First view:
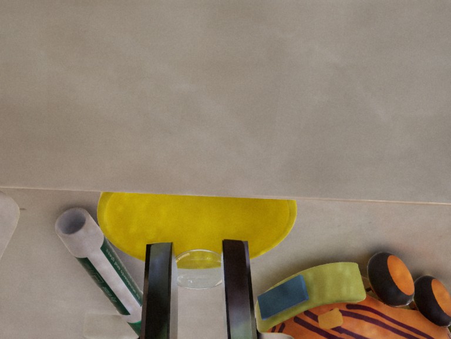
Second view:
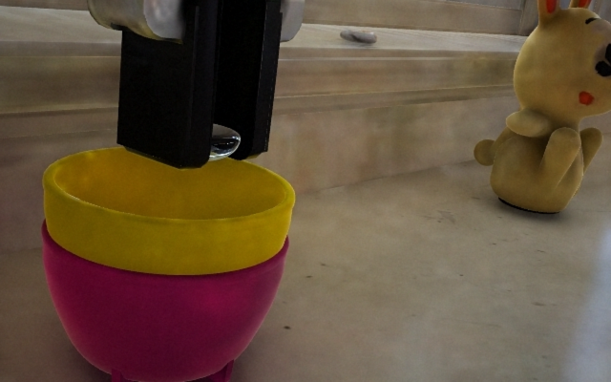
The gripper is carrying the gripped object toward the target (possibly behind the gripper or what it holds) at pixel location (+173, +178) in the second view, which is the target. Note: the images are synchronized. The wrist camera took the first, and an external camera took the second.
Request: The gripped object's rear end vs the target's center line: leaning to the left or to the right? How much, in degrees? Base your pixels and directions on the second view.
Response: 1° left
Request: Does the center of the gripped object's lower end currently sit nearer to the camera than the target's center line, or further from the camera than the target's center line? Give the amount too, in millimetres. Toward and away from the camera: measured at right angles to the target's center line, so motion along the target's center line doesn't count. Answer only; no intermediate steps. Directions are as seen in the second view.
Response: 5.3 mm nearer
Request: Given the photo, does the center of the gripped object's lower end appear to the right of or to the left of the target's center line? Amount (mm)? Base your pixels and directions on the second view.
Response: 5.4 mm right
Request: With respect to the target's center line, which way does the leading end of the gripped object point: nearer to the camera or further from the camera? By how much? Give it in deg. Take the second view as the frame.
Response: 1° nearer
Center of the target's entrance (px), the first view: (198, 222)
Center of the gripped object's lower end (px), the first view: (198, 256)
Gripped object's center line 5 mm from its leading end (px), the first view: (199, 271)
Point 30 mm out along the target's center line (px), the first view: (199, 319)
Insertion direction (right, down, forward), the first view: [-0.05, -0.77, 0.64]
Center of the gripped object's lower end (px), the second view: (198, 157)
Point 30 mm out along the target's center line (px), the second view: (183, 53)
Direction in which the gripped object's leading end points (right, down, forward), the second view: [-0.11, 0.95, 0.28]
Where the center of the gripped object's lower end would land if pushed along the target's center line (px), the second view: (196, 187)
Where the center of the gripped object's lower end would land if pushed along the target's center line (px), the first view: (198, 236)
